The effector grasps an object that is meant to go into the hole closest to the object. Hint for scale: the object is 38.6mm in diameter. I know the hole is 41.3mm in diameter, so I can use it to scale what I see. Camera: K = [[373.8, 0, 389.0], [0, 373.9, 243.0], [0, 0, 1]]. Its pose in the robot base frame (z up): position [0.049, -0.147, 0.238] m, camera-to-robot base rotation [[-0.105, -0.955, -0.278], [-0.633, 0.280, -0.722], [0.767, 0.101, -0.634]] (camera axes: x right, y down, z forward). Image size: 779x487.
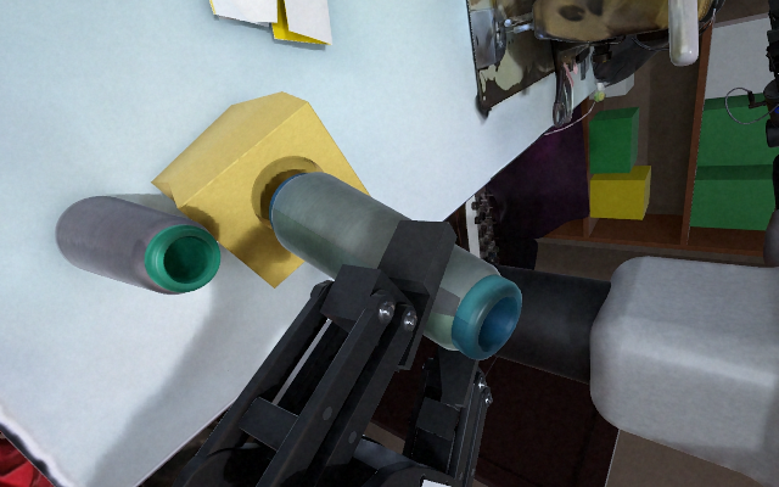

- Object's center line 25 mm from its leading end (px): (333, 226)
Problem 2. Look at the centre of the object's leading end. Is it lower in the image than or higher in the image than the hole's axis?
Higher
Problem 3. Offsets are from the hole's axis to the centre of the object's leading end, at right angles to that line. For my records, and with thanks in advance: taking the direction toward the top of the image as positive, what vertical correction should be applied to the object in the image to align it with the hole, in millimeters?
-2.6 mm
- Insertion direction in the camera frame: [-0.54, -0.43, 0.73]
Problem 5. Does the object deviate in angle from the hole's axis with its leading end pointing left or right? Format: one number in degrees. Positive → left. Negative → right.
+6
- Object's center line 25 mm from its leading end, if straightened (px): (327, 231)
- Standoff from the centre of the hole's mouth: 24.8 mm
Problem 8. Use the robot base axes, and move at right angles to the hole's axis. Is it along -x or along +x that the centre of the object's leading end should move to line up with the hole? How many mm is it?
2.4 mm -x
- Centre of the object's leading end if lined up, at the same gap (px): (311, 213)
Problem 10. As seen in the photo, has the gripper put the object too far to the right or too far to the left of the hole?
It has put it too far to the left.
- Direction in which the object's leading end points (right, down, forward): [-0.62, -0.34, 0.70]
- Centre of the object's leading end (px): (305, 209)
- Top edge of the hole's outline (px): (286, 156)
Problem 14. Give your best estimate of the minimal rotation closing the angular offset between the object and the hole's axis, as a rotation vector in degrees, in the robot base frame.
[-6, -4, 0]
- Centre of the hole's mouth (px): (292, 195)
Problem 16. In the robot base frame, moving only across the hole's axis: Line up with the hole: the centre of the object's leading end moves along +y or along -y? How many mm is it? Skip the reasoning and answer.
2.8 mm -y
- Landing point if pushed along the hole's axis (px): (286, 192)
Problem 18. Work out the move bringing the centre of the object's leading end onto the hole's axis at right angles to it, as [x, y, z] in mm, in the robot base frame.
[-2.4, -2.8, 0.2]
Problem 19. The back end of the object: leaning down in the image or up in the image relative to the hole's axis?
Up
